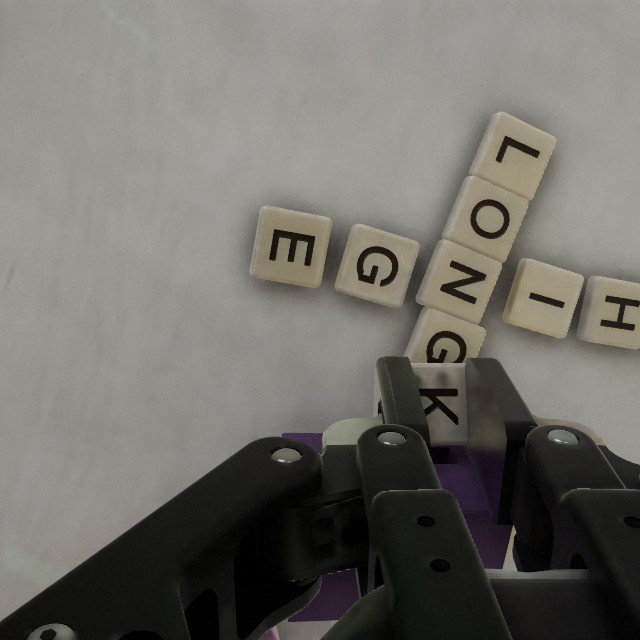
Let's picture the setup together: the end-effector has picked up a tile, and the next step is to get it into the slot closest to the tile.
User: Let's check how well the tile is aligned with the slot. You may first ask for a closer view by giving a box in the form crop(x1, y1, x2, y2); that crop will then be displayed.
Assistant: crop(330, 290, 550, 510)
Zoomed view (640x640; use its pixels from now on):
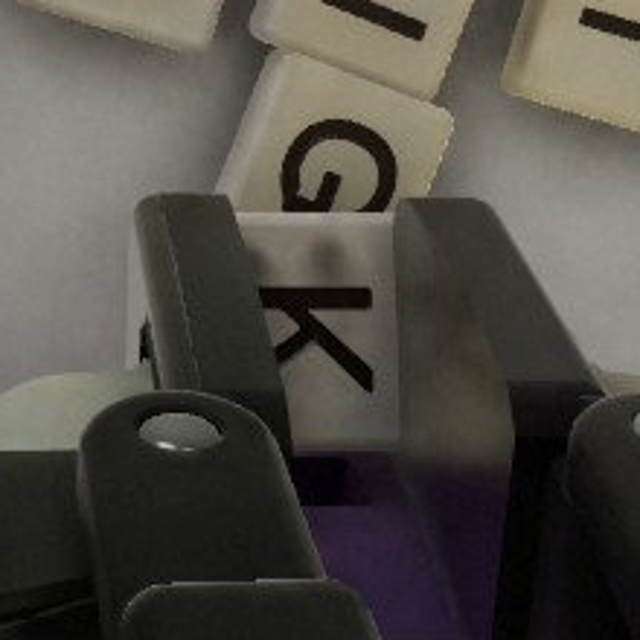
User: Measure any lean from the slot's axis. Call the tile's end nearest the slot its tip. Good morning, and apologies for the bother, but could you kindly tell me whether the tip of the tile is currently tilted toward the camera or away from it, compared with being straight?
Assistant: Toward
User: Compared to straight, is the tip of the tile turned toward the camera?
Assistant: Yes
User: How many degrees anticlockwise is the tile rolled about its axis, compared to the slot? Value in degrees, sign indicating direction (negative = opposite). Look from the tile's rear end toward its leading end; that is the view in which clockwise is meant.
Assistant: -13
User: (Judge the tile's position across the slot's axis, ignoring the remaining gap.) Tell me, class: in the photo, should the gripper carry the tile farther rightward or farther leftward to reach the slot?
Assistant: It should carry it farther leftward.
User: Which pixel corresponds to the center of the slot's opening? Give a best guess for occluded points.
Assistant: (235, 480)
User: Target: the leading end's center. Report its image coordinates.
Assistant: (299, 451)
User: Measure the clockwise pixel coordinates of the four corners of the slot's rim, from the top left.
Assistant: (93, 454), (347, 457), (380, 506), (115, 504)
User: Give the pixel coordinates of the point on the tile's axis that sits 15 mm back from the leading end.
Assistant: (295, 265)
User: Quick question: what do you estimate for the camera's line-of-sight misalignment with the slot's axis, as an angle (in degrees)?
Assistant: 61°
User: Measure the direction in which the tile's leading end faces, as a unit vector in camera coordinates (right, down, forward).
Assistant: [0.00, 0.99, -0.15]
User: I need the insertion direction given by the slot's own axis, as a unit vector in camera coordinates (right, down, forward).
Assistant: [-0.11, 0.94, 0.33]
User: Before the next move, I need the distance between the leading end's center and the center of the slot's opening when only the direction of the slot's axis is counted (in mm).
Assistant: 3 mm
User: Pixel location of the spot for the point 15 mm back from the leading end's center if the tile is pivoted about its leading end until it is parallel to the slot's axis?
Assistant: (331, 283)
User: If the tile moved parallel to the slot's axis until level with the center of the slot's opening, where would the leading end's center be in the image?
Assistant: (292, 488)
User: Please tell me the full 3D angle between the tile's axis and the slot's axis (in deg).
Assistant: 29°
